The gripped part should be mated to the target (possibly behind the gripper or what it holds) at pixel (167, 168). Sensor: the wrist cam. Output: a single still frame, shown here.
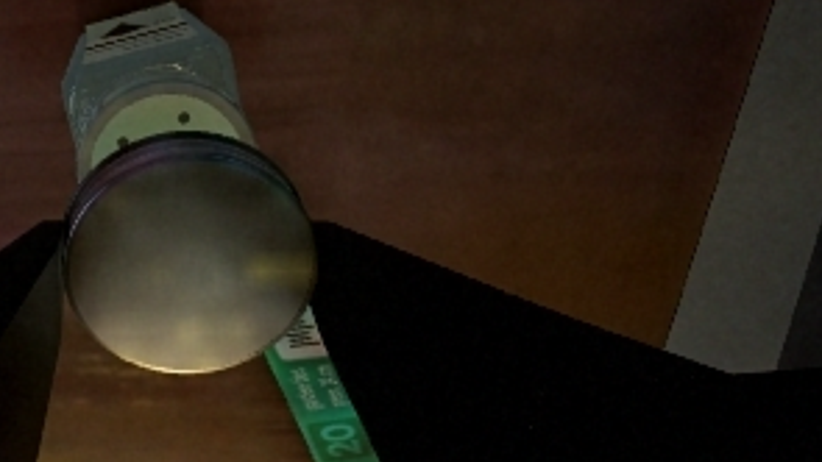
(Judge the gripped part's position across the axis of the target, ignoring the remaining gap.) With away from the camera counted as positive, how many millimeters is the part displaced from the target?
7 mm
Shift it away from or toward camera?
Toward
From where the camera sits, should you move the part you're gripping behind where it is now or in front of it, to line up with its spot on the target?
In front
